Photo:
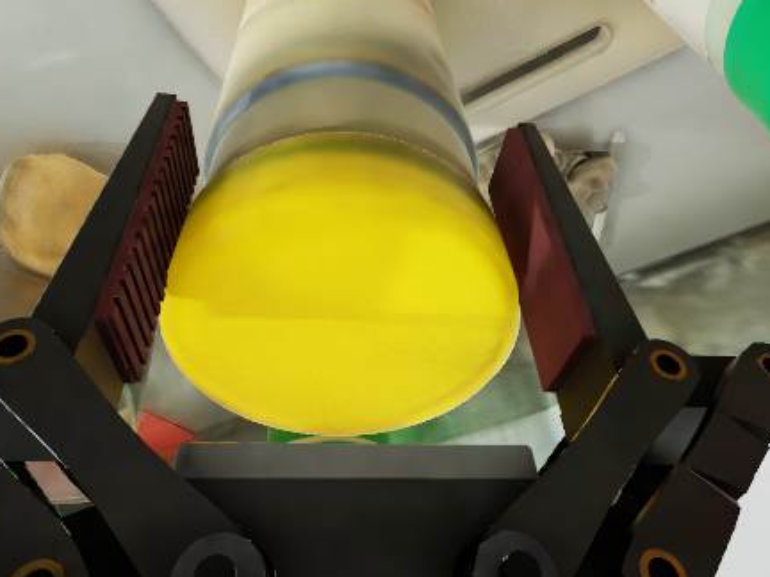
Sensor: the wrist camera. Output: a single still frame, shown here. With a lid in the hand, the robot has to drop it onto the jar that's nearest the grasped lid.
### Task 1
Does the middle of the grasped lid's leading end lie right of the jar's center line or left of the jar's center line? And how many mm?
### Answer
left, 0.4 mm

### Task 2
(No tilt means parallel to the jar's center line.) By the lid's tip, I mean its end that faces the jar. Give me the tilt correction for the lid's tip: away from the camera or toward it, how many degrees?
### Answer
Toward the camera, 3°

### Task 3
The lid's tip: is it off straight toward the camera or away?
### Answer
Away, by 3°.

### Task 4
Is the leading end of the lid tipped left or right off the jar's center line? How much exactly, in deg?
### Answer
right, 1°
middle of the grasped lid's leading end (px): (343, 276)
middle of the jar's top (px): (344, 252)
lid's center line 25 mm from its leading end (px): (343, 341)
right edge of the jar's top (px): (486, 250)
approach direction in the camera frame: [-0.06, -0.75, 0.66]
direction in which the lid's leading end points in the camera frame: [-0.05, -0.71, 0.70]
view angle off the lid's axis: 43°
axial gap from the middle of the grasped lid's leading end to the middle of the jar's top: 9.0 mm
